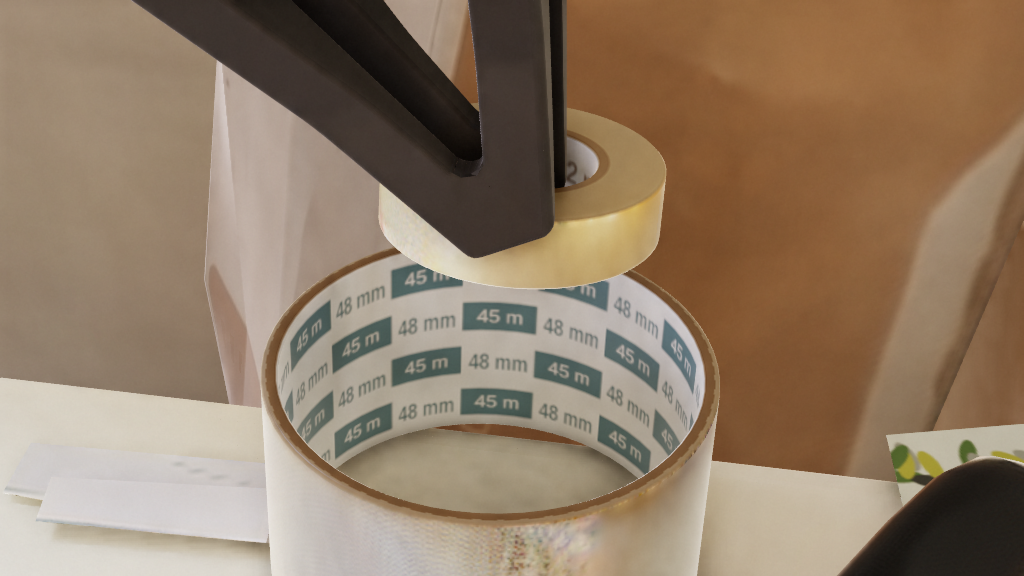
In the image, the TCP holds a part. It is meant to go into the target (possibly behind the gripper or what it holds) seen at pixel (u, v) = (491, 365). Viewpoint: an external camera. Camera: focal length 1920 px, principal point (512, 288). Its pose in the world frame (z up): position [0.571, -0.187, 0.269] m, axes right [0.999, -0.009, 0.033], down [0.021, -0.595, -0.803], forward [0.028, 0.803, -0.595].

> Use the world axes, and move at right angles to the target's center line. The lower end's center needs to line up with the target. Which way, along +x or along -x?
-x
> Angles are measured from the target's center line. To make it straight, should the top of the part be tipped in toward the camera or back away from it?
It should be tipped 8 degrees in toward the camera.
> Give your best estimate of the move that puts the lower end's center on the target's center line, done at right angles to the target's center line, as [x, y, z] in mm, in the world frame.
[-3.9, 0.0, 0.0]
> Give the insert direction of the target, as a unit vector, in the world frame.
[0.00, 0.00, -1.00]
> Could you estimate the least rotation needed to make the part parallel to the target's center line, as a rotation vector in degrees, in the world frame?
[8, -2, 0]
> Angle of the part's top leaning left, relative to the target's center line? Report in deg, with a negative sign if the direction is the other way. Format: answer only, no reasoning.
-1
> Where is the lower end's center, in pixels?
(519, 223)
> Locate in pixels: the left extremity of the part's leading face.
(378, 214)
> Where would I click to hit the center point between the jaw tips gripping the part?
(518, 223)
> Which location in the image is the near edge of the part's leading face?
(517, 290)
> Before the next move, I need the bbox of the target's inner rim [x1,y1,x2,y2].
[279, 242, 701, 510]
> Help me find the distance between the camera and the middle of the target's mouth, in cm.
34.1 cm
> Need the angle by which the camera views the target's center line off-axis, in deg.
51°
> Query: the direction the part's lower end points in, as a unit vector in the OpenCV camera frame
[-0.06, 0.88, 0.47]
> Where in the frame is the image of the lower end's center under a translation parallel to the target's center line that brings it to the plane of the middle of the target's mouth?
(513, 365)
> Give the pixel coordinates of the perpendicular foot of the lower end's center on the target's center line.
(495, 223)
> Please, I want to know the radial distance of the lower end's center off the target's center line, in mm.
3.9 mm
